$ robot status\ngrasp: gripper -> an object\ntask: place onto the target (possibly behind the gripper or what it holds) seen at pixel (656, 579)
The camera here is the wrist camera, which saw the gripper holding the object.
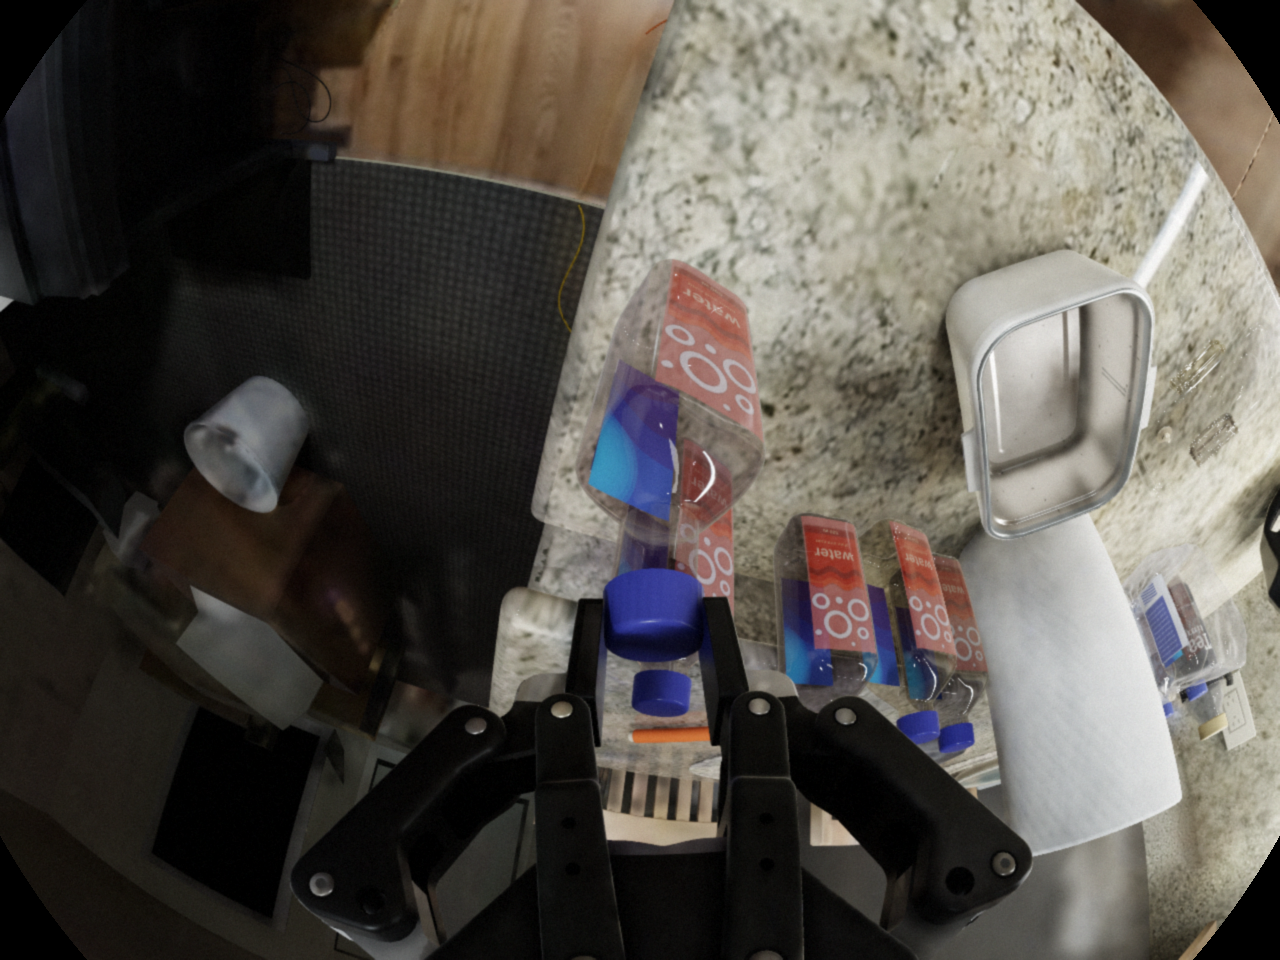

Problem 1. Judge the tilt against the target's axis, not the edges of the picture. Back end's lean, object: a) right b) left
a

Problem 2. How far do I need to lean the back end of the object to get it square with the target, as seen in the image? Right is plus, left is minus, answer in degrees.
-6°

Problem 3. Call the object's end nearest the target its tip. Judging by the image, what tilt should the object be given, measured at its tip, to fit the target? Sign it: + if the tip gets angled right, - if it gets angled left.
6°
